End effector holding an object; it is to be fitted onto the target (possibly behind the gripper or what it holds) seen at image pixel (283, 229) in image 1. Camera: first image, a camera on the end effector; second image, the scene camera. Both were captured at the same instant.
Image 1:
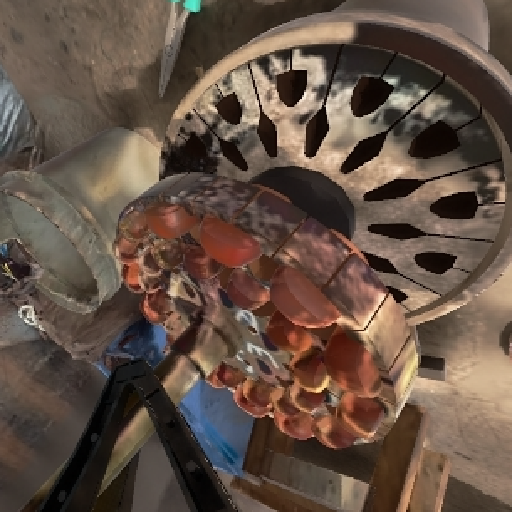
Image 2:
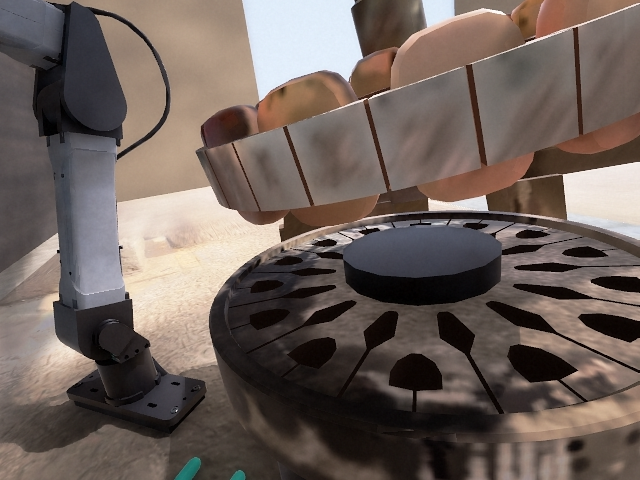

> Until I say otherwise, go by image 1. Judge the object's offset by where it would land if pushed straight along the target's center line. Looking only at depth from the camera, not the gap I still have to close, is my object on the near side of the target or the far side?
It's on the far side.

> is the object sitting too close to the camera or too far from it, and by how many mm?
too far from the camera, 10.8 mm

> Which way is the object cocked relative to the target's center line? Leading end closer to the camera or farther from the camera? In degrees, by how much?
closer, 8°
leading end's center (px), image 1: [248, 295]
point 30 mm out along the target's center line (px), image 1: [260, 266]
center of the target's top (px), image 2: [417, 246]
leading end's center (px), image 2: [416, 145]
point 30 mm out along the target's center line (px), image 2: [412, 169]
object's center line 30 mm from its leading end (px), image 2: [395, 48]
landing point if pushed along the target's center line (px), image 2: [422, 255]
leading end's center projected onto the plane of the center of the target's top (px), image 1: [278, 245]

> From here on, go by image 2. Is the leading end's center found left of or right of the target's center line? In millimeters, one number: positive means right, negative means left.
1.8

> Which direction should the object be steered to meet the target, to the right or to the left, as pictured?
It should be steered to the left.

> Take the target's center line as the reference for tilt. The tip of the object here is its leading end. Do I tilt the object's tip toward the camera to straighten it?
Yes.

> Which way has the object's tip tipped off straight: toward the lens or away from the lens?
Away from the lens, by 7°.
